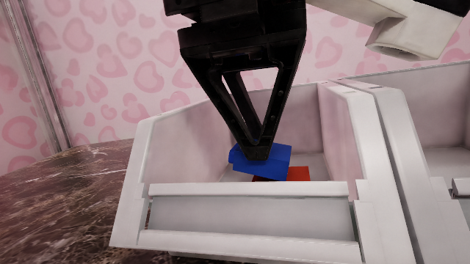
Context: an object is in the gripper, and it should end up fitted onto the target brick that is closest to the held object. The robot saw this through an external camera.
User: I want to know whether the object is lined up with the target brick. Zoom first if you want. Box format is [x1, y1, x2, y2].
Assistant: [210, 90, 360, 240]
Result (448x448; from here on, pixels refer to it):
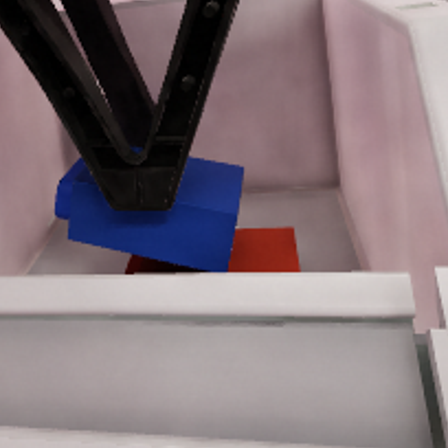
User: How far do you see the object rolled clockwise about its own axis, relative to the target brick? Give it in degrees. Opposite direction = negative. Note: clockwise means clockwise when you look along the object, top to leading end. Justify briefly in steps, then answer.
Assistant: Across its leading end, its midline runs from (84, 214) to (231, 245)
Matched to the target brick, that would run from (83, 215) to (231, 244)
So it's rolled about 2° clockwise
Answer: 2
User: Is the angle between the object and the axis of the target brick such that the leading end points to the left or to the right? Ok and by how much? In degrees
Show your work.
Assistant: Leading end at (155, 229)
10 mm back along its center line: (161, 194)
If it were straight, that would be at (151, 193)
The difference has a component of 9.8 px to the right
At about 3.96 px/mm, that's 9.8 / 3.96 = 2.5 mm
Its top leans asin(2.5 / 10) = 14° that way, so its leading end points to the left
Answer: left, 14°
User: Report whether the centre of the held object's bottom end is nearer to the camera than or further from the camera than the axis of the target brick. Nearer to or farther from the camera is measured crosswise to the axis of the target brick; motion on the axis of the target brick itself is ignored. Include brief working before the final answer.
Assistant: Leading end at (155, 229), target brick at (217, 255)
Gap along the axis ≈ 6.8 mm
Pushed straight on, it lands at (158, 253)
Its miss has a component of 6.5 px further from the camera
Scale that way ≈ 1.75 px/mm
Offset = 6.5 / 1.75 = 3.7 mm
Answer: further
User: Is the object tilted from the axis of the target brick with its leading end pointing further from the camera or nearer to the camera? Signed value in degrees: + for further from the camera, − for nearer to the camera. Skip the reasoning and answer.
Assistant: 3
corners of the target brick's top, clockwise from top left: (150, 230), (294, 226), (303, 286), (130, 287)
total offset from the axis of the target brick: 15.1 mm
